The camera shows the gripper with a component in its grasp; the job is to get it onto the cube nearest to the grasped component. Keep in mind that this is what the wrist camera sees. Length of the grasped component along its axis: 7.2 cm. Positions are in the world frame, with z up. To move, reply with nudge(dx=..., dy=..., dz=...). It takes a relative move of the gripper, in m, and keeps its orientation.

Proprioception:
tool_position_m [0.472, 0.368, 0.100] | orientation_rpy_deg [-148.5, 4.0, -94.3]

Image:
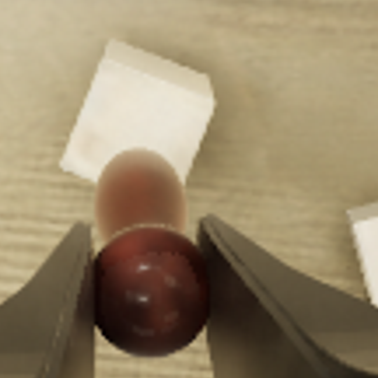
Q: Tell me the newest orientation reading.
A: [-148.5, 4.0, -94.3]
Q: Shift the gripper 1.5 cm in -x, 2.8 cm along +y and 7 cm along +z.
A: nudge(dx=-0.015, dy=0.028, dz=0.070)
